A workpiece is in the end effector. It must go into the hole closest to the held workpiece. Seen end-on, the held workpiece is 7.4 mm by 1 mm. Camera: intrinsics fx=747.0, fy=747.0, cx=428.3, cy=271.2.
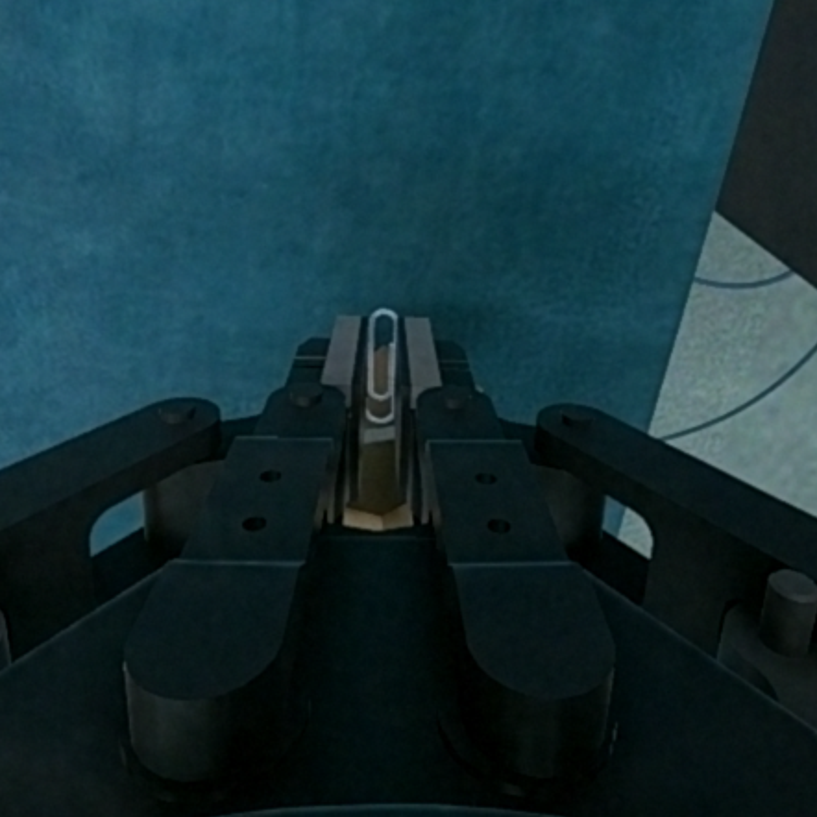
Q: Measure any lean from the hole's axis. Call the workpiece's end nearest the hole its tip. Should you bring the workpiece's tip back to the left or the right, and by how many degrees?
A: The right, 11°
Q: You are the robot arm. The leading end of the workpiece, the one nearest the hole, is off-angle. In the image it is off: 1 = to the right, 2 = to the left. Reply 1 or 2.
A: 2
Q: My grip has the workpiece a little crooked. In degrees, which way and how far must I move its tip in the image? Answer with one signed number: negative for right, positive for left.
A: -11°
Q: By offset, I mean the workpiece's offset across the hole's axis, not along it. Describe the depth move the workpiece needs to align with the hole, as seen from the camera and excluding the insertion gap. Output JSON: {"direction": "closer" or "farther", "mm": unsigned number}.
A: {"direction": "closer", "mm": 3}
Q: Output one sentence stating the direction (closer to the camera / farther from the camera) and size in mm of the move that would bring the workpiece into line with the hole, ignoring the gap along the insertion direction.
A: Move it 3 mm closer to the camera.
